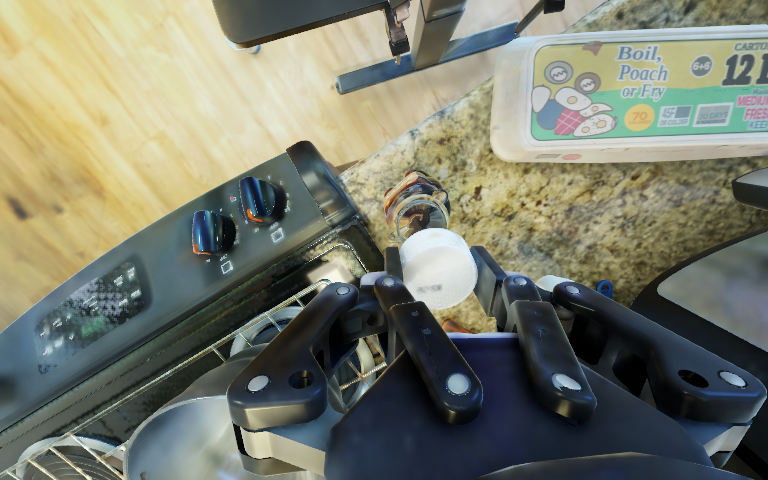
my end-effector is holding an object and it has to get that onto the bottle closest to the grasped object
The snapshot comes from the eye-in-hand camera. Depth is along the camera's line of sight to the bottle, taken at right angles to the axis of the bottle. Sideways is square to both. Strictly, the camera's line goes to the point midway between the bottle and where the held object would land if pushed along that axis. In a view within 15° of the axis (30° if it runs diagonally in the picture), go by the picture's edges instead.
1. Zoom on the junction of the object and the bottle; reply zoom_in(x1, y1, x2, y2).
zoom_in(370, 180, 540, 350)
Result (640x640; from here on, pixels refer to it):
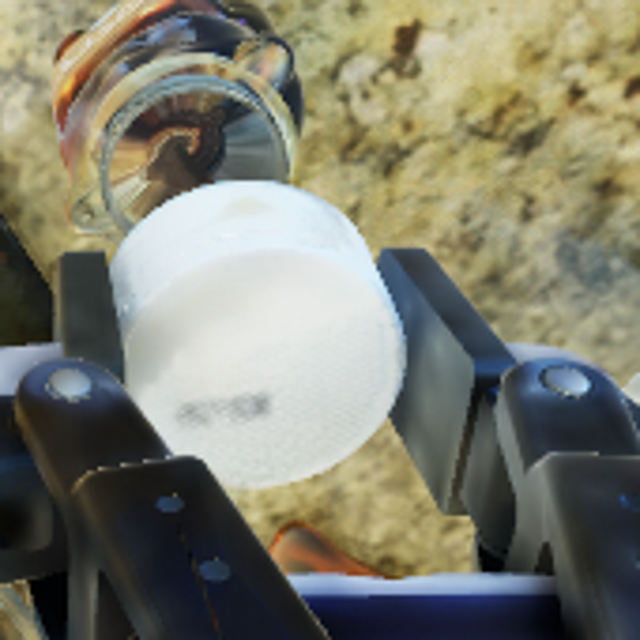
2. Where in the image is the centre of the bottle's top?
[196, 179]
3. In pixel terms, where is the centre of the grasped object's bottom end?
[237, 303]
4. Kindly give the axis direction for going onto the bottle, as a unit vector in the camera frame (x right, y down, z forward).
[0.03, -0.29, 0.96]
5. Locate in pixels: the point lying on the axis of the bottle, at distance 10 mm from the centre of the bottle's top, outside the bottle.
[201, 193]
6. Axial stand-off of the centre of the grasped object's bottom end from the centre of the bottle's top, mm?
Can't tell exactly at this size: about 34 to 55 mm. A closer look would help.
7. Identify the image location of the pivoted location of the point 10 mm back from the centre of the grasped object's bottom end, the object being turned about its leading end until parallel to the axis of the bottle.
[246, 328]
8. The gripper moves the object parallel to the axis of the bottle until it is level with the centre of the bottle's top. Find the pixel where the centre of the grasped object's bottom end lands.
[211, 229]
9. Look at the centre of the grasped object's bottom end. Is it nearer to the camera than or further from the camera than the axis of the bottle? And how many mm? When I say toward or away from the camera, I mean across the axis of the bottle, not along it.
10 mm further
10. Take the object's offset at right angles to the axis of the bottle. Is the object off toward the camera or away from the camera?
away from the camera
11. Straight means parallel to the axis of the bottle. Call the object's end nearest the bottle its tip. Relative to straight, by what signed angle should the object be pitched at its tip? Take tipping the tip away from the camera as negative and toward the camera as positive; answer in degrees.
-11.0°
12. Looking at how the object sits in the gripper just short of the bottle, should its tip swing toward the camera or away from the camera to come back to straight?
Its tip should swing 11.0° away from the camera.
